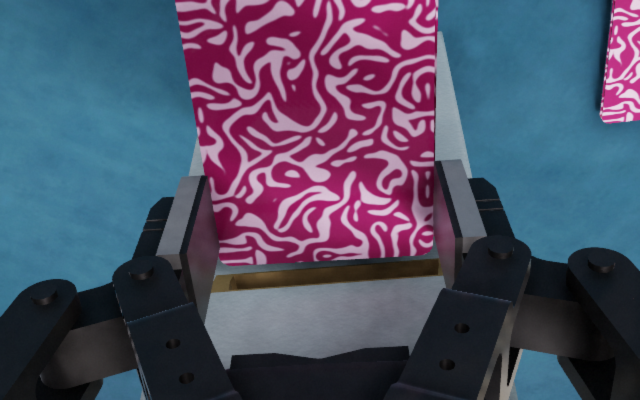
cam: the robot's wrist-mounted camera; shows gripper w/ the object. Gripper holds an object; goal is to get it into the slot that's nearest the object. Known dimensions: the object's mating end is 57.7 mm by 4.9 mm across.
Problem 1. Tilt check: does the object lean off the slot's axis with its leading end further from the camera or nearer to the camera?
Nearer

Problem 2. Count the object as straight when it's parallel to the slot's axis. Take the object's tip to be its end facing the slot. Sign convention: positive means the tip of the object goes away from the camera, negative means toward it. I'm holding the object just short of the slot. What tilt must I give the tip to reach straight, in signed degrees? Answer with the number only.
11

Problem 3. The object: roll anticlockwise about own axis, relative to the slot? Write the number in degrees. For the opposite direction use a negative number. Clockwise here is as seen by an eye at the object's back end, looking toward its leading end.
2

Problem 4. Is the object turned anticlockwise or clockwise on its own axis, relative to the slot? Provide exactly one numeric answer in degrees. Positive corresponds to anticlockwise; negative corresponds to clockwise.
2

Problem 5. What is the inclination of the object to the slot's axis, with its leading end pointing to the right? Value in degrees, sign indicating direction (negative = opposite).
-5
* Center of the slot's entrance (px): [333, 274]
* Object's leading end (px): [327, 257]
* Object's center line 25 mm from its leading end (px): [321, 176]
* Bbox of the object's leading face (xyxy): [224, 247, 427, 268]
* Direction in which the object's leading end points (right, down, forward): [0.06, 0.85, 0.52]
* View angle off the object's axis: 55°
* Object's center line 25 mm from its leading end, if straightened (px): [315, 188]
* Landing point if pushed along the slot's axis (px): [330, 274]
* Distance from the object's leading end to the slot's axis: 0.8 mm
